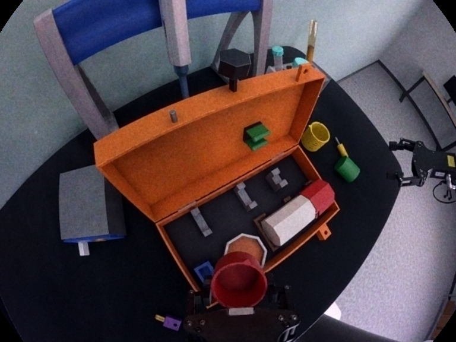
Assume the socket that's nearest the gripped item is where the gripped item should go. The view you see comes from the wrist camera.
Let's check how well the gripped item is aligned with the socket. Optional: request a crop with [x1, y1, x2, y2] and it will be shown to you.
[160, 210, 270, 320]
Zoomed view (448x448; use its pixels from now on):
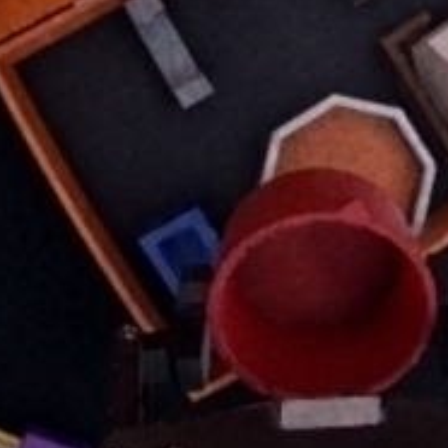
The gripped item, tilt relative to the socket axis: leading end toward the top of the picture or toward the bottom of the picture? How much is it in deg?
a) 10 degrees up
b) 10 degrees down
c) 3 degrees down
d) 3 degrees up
a
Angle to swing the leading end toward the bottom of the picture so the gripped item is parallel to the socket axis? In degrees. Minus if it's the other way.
10
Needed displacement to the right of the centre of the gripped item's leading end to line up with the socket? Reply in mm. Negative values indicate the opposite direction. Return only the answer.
24.4
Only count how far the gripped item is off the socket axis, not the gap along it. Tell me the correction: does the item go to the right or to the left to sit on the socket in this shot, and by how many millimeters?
To the right, 24.4 millimeters
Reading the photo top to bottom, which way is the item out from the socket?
Toward the bottom
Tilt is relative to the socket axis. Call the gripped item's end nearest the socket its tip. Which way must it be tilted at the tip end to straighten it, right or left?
left
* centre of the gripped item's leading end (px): (316, 255)
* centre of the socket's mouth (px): (349, 184)
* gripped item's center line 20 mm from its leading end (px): (319, 281)
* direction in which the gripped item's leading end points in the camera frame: [0.02, 0.17, 0.98]
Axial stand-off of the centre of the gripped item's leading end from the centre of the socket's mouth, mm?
Can't tell exactly from nearly end-on: roughly 53 to 84 mm. A look from the side would settle it.
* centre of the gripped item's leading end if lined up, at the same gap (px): (396, 204)
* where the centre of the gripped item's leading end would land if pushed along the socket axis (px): (285, 223)
